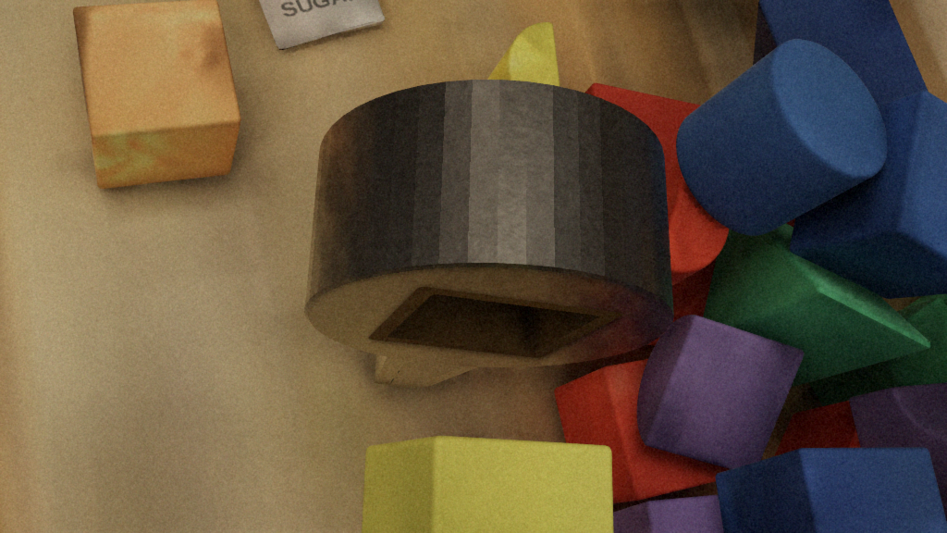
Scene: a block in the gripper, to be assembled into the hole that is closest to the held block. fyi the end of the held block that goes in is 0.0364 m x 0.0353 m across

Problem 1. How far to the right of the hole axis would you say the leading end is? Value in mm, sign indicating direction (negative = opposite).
-0.4

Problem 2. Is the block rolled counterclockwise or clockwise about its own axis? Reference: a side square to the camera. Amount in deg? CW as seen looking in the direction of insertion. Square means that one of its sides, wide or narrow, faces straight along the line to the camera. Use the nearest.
28° clockwise

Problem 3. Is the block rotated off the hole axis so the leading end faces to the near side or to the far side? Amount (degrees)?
4° to the near side

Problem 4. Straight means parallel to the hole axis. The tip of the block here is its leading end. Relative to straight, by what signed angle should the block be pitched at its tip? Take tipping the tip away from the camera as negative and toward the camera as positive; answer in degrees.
-4°

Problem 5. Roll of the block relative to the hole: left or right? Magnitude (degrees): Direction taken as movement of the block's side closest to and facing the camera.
7° right

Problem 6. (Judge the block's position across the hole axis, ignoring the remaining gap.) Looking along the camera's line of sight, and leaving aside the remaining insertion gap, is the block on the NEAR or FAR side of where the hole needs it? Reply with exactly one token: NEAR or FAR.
NEAR

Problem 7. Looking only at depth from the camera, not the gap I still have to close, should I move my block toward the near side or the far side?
Toward the far side.

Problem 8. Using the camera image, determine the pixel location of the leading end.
[483, 444]

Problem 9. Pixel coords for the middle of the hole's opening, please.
[488, 327]

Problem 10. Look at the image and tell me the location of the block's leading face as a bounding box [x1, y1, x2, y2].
[364, 433, 614, 453]

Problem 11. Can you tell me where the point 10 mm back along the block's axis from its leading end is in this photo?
[483, 498]

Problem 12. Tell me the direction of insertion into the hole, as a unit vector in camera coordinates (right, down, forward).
[0.02, -0.94, 0.34]

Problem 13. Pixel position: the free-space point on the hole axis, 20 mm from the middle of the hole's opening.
[486, 416]

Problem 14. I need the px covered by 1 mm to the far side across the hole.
1.2

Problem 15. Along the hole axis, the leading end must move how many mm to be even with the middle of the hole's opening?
28.1 mm

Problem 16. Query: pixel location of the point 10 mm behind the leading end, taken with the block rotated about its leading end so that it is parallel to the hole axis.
[482, 498]

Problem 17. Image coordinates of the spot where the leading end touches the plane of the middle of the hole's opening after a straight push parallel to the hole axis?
[486, 306]
